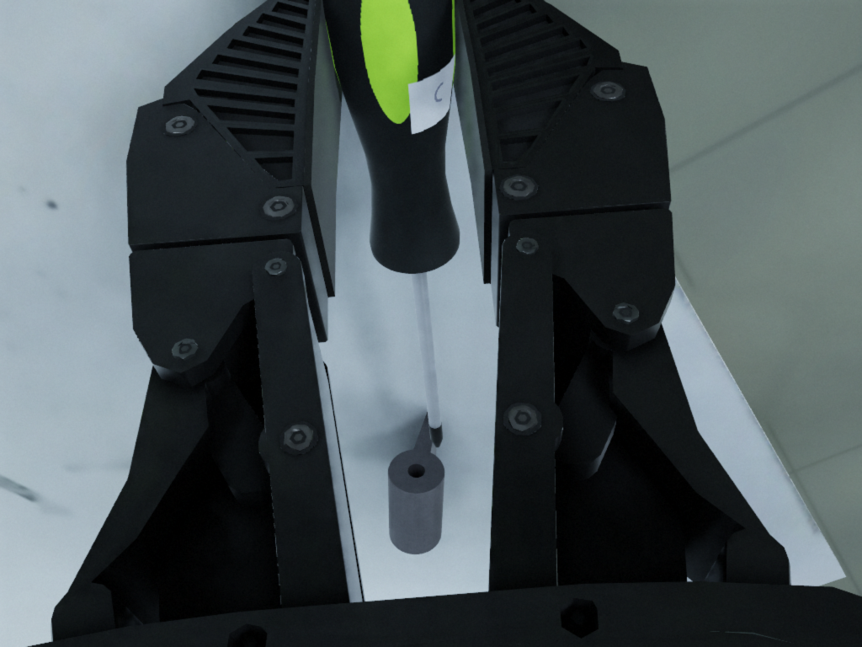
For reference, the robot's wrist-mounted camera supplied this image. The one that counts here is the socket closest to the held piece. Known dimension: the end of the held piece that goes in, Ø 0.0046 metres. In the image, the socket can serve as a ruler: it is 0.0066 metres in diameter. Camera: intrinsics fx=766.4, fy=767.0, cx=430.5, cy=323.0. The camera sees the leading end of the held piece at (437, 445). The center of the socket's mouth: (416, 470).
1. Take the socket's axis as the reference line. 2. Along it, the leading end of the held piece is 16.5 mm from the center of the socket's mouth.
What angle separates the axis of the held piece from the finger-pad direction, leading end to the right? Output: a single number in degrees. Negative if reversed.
1

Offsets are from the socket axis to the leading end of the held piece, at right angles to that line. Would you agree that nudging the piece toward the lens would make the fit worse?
Yes

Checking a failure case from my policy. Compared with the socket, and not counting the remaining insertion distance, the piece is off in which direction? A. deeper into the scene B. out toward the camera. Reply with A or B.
B

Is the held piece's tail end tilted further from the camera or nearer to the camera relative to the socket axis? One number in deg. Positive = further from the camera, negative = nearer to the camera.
-9

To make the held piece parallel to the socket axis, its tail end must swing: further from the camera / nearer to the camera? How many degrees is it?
Further, 9°

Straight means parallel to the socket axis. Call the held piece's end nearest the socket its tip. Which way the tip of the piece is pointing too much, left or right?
It points too much to the right.
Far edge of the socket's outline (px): (416, 463)
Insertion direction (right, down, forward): [-0.02, 0.77, 0.64]
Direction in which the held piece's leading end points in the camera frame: [0.06, 0.65, 0.75]
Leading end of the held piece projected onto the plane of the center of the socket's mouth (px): (436, 475)
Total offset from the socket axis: 7.8 mm
